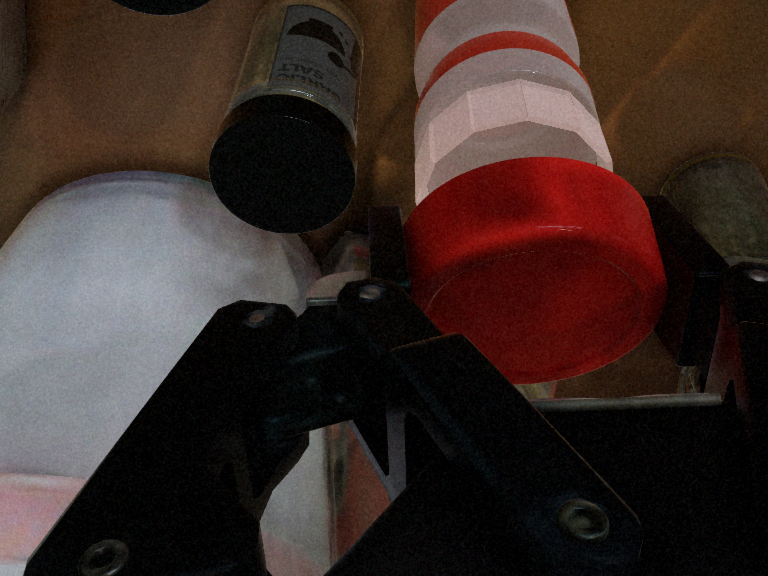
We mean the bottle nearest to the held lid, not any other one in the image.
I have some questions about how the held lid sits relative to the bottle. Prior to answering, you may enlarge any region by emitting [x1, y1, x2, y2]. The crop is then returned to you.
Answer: [320, 0, 720, 400]
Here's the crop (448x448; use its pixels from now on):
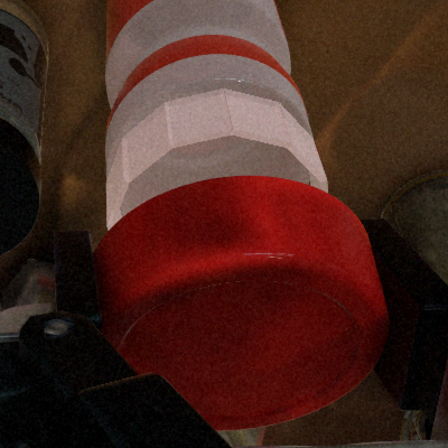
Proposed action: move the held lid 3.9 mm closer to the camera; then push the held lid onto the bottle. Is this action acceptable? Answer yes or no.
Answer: No. That move goes the wrong way. Swing the held lid's rear end 6.6° closer to the camera, pivoting on its leading end. Shift the held lid 3.9 mm farther from the camera. Then push it straight on.
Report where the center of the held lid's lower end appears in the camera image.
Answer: (225, 278)
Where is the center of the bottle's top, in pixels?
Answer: (218, 226)
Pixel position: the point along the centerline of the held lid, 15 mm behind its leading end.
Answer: (234, 339)
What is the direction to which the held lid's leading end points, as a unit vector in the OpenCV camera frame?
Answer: [0.01, -0.79, 0.62]
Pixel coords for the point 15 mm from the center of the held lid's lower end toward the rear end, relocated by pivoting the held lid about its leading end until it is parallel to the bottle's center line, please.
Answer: (235, 333)
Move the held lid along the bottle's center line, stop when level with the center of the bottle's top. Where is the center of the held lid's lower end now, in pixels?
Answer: (214, 212)
